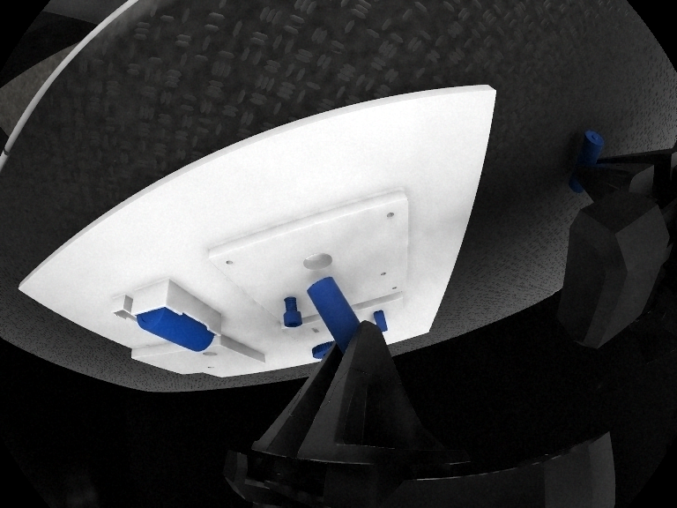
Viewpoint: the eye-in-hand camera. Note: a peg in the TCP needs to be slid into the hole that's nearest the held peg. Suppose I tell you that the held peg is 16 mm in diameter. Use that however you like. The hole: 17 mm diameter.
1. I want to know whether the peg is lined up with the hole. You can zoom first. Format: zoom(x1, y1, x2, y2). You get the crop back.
zoom(260, 220, 410, 370)
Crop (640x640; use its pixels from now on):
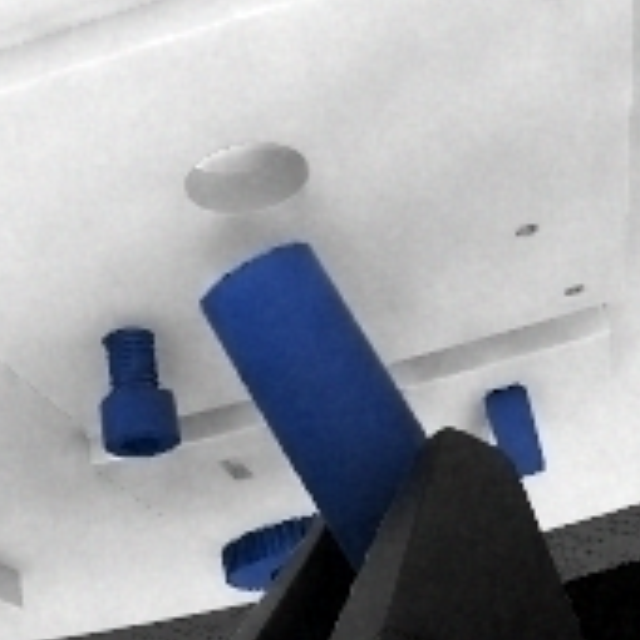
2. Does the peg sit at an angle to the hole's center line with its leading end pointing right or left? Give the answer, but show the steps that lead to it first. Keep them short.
Leading end at [253, 273]
30 mm back along its center line: [377, 480]
If it were straight, that would be at [296, 500]
The difference has a component of 85.7 px right
At about 8.58 px/mm, that's 85.7 / 8.58 = 10.0 mm
Its rear end leans asin(10.0 / 30) = 19° that way, so its leading end points left
=> left
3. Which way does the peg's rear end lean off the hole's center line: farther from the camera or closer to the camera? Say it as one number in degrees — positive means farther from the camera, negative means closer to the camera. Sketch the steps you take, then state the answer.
If it were straight, the peg would be seen about 62° from end-on
It's seen about 77° from end-on
Its rear end leans 77 - 62 = 15° farther from the camera, so its leading end points closer to the camera
=> 15
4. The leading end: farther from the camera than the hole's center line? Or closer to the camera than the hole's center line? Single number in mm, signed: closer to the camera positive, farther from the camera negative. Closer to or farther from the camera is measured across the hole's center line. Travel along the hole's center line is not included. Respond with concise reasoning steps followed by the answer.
Leading end at [253, 273], hole at [247, 180]
Gap along the axis ≈ 17.7 mm
Pushed straight in, it lands at [233, 158]
Its miss has a component of 24.0 px closer to the camera
Scale that way ≈ 4.06 px/mm
Offset = 24.0 / 4.06 = 5.9 mm
=> 5.9
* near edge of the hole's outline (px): [241, 145]
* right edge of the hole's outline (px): [309, 169]
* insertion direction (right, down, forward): [-0.19, -0.81, 0.56]
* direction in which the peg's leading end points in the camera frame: [-0.51, -0.81, 0.29]
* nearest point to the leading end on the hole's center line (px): [268, 293]
